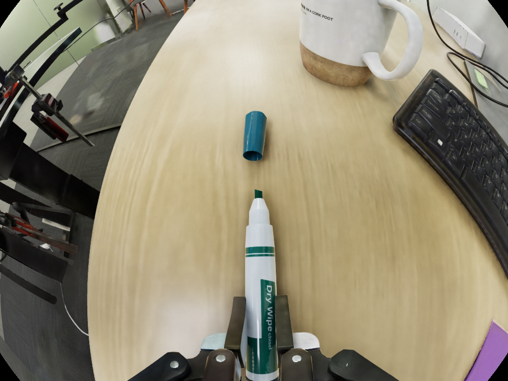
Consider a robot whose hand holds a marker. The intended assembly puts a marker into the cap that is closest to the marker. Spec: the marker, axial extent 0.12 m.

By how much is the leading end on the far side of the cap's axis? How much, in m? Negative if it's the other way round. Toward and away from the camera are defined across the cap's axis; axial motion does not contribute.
-0.002

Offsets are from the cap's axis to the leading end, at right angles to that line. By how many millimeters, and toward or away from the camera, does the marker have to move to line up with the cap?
2 mm away from the camera.

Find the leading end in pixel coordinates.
(257, 188)

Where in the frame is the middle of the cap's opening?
(252, 155)

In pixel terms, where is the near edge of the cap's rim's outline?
(252, 150)

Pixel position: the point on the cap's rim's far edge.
(252, 160)

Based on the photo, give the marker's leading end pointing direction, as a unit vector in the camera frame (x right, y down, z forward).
[-0.02, -0.93, 0.37]

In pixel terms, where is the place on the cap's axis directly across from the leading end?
(249, 189)

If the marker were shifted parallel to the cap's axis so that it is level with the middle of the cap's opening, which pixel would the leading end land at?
(259, 154)

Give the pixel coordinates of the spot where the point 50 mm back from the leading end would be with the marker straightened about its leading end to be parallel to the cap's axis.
(251, 269)
